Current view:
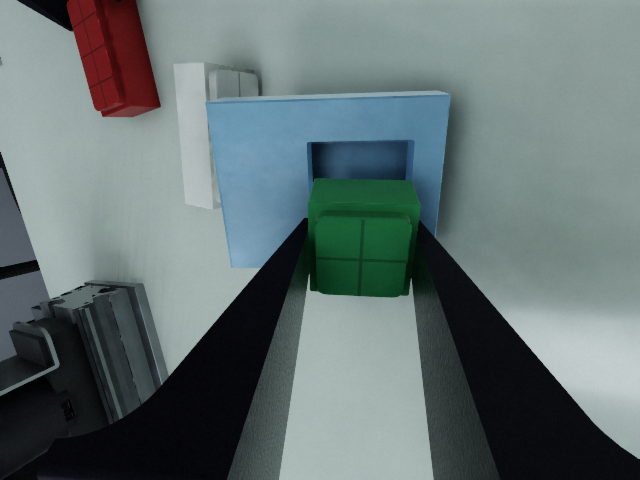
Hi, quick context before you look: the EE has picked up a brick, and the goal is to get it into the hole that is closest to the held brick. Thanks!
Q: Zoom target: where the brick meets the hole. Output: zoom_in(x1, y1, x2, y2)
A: zoom_in(200, 90, 460, 350)
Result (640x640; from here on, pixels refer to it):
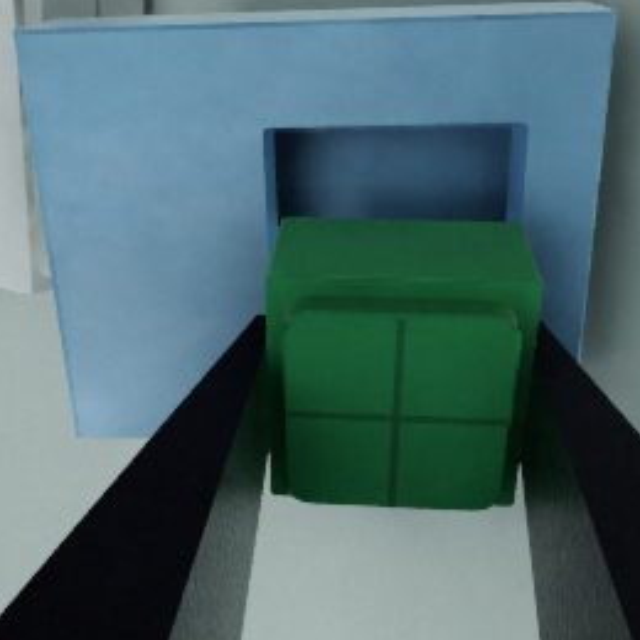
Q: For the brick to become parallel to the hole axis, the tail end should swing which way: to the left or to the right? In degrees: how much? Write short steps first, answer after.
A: Leading end at [395, 327]
20 mm back along its center line: [396, 401]
If it were straight, that would be at [399, 391]
The difference has a component of 3.8 px to the left
At about 8.39 px/mm, that's 3.8 / 8.39 = 0.5 mm
Its tail end leans asin(0.5 / 20) = 1° that way, so its leading end points to the right
Answer: Right, 1°
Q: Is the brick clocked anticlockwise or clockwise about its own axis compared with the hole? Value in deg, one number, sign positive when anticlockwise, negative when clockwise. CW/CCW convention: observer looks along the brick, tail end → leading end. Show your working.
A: Across its leading end, its midline runs from [282, 323] to [510, 331]
Matched to the hole, that would run from [282, 327] to [510, 327]
So it's rolled about 2° clockwise
Answer: -2
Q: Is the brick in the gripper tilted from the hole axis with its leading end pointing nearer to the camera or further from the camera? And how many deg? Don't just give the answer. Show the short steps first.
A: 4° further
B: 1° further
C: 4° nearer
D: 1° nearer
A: Leading end at [395, 327]
20 mm back along its center line: [396, 401]
If it were straight, that would be at [399, 391]
The difference has a component of 9.9 px further from the camera
At about 7.45 px/mm, that's 9.9 / 7.45 = 1.3 mm
Its tail end leans asin(1.3 / 20) = 4° that way, so its leading end points nearer to the camera
Answer: C
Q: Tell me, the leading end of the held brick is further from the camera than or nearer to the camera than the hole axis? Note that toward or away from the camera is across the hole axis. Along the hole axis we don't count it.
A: Further
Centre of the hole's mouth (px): [392, 252]
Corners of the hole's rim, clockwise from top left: [262, 128], [529, 122], [511, 365], [274, 366]
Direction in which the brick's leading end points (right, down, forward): [0.09, -0.48, 0.87]
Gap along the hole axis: 4.3 mm
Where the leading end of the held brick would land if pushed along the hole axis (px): [394, 316]
